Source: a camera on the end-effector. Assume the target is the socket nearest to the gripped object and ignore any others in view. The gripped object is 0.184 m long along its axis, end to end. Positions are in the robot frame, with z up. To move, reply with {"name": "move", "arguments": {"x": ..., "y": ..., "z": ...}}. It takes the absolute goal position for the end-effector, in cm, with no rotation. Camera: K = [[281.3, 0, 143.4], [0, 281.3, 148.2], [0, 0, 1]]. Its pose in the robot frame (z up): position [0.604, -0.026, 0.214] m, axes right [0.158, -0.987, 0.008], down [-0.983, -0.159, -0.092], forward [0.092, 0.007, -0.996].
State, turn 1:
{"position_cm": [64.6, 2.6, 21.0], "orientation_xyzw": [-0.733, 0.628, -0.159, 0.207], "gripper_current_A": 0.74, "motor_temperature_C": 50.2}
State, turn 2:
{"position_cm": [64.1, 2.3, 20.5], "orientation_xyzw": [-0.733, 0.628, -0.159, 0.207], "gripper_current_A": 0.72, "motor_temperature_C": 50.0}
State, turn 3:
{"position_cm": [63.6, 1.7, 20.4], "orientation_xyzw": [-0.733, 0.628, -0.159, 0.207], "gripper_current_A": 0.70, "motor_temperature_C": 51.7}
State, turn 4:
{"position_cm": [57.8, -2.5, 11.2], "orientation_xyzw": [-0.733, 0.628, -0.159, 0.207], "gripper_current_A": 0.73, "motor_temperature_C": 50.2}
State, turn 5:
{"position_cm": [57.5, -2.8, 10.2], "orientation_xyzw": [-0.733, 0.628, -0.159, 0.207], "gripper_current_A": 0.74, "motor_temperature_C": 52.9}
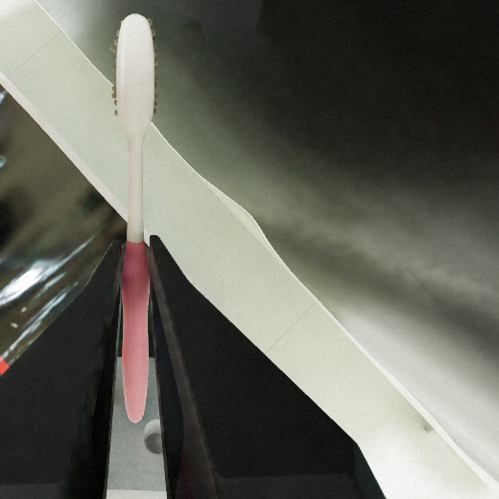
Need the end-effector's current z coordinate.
10.2 cm
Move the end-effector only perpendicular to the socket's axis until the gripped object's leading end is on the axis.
{"name": "move", "arguments": {"x": 57.6, "y": -3.9, "z": 10.5}}
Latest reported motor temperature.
52.9 C
